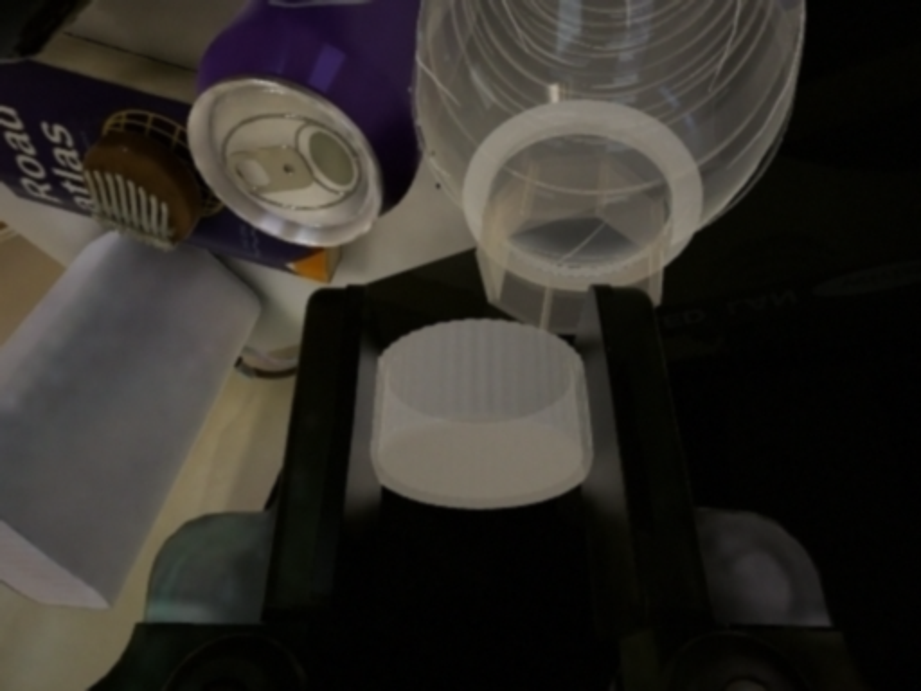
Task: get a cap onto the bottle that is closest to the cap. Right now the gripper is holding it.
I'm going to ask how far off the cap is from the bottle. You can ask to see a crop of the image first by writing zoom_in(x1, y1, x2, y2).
zoom_in(240, 160, 730, 650)
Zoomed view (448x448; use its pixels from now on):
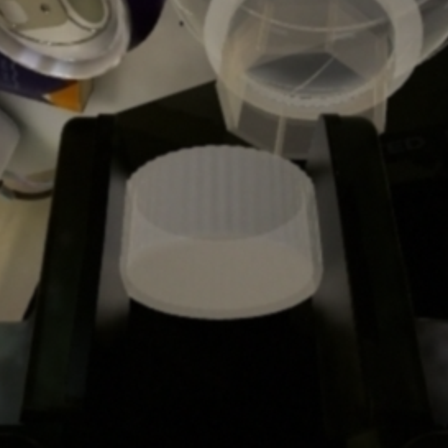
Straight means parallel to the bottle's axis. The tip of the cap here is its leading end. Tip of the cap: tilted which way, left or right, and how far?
11° to the left
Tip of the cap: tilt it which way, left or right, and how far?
11° to the right
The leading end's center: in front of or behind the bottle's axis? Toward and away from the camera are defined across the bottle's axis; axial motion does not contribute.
behind
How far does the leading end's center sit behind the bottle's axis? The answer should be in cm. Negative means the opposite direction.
+1.47
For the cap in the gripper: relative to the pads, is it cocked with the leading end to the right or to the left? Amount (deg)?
0 degrees
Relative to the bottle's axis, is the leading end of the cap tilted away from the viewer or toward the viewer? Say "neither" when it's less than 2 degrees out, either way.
neither
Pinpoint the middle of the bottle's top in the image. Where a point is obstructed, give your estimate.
[300, 108]
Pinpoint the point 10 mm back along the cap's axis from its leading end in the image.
[219, 262]
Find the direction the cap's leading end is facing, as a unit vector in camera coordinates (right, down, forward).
[0.01, -0.82, 0.57]
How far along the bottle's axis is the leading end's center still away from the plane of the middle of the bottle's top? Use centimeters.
0.79 cm
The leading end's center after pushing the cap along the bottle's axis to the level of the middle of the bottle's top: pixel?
[227, 161]
